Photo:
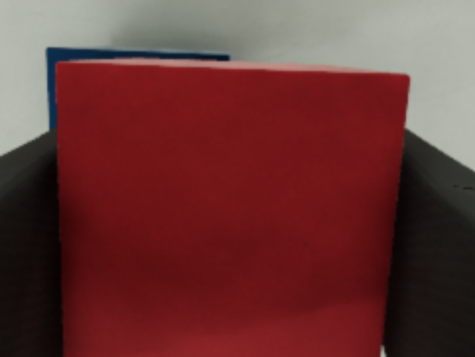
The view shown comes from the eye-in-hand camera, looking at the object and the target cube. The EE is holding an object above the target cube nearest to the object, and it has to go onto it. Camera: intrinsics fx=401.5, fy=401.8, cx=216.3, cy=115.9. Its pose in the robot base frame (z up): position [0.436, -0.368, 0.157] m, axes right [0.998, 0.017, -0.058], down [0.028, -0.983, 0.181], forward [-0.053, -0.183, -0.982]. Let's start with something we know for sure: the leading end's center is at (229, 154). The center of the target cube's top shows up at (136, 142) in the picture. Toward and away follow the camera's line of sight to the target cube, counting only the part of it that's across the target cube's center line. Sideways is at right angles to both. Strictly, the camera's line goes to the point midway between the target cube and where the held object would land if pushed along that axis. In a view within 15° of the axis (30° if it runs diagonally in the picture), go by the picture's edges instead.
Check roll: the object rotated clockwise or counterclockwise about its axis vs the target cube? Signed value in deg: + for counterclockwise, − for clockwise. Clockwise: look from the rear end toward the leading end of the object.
0

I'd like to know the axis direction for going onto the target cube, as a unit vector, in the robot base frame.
[0.00, 0.00, -1.00]

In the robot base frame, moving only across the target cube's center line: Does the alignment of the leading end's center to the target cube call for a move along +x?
no

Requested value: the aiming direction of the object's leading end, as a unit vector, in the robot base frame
[-0.01, -0.04, -1.00]

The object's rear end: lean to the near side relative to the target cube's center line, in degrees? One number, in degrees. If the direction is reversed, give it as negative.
2

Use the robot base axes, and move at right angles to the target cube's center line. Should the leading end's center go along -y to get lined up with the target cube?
no

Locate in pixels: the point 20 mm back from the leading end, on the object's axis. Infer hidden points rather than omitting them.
(227, 176)

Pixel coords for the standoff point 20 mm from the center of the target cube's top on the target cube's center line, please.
(113, 163)

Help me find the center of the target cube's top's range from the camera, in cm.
11.4 cm

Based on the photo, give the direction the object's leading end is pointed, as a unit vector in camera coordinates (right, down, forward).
[0.05, -0.15, 0.99]

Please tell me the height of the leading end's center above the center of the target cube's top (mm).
1.7

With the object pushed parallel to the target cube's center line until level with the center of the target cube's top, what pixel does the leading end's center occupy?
(229, 152)

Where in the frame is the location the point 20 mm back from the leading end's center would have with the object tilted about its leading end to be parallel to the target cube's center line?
(226, 179)

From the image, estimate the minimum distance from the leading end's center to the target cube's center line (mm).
26.0
